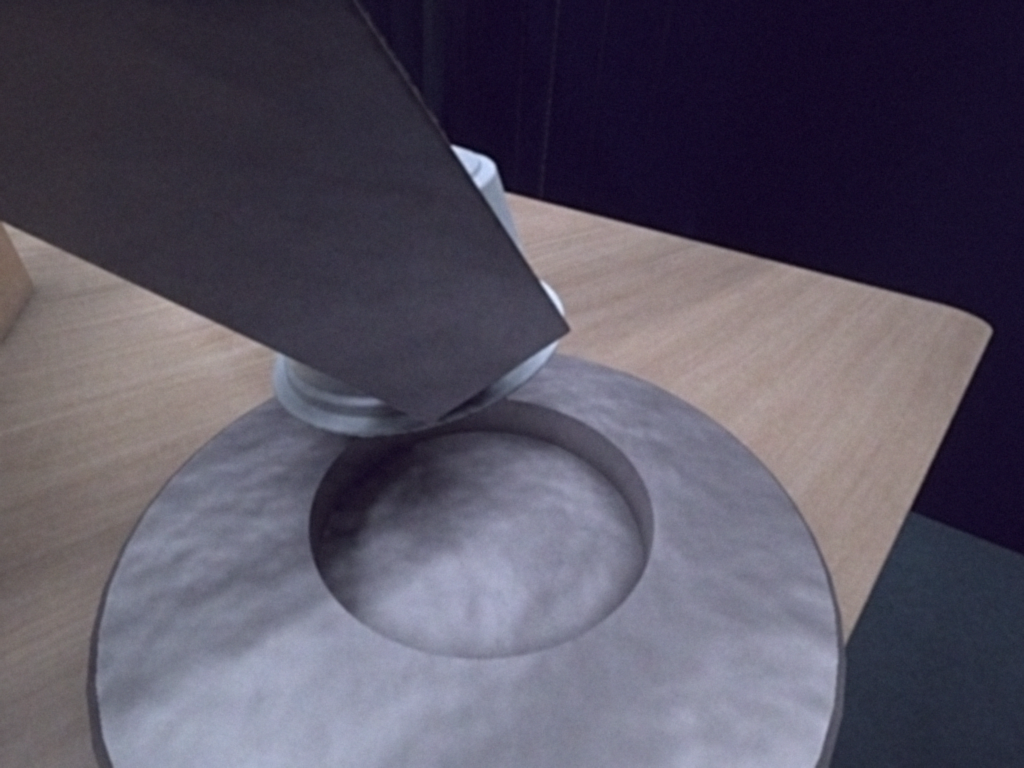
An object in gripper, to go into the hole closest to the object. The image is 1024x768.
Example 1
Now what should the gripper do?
Swing the object's top 12 deg right and 5 deg away from the camera, pivoting on its bottom. Shift the object 11.0 mm right and 20.5 mm toward the camera. Then push it straight in.
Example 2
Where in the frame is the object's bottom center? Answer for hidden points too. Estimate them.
(422, 338)
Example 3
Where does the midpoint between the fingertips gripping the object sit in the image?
(432, 247)
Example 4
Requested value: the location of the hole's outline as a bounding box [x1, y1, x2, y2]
[308, 398, 653, 657]
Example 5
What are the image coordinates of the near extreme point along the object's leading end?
(419, 437)
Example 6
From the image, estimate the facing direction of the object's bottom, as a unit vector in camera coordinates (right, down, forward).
[0.14, 0.77, 0.62]
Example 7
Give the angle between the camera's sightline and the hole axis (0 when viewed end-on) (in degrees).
45 deg
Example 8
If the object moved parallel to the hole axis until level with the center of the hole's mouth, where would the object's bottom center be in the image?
(427, 423)
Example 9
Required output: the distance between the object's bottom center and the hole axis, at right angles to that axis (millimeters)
23.2 mm
